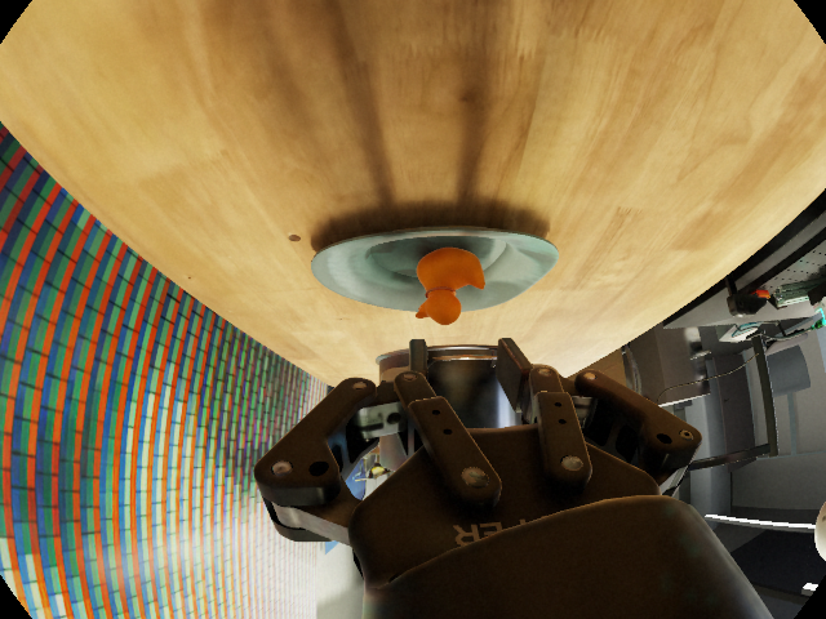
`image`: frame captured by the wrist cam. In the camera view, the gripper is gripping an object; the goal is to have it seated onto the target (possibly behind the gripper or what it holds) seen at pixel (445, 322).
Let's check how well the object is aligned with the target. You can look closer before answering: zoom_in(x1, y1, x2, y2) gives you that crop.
zoom_in(360, 240, 570, 450)
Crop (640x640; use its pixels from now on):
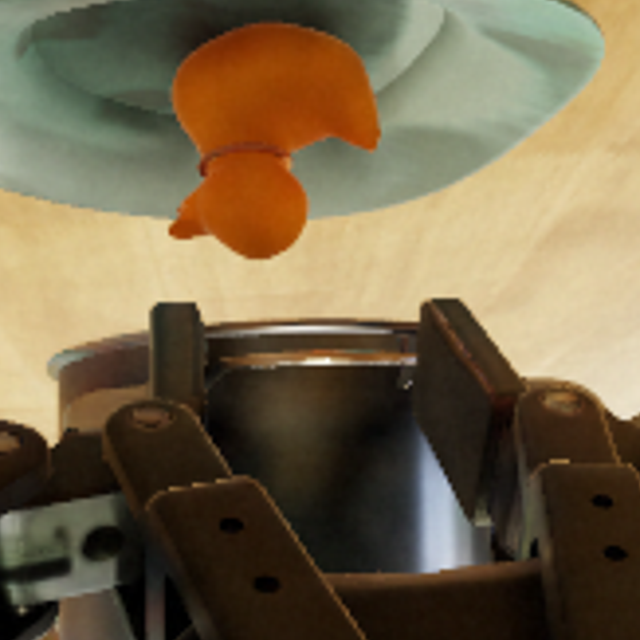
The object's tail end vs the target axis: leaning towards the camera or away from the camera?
away
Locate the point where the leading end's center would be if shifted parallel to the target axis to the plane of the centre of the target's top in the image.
(262, 251)
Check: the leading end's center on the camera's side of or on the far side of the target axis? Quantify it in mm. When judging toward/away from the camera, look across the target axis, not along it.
Can't tell exactly from this view: probably between 9.0 mm to the camera's side and 3.0 mm to the far side. A closer look or another angle would help.
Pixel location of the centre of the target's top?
(259, 251)
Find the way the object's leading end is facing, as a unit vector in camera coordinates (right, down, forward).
[-0.02, -0.95, 0.31]
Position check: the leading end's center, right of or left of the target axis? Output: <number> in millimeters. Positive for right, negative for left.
0.7
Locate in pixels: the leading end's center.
(268, 363)
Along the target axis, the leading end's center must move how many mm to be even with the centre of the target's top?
25.7 mm
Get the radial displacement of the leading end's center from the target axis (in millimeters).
0.7 mm
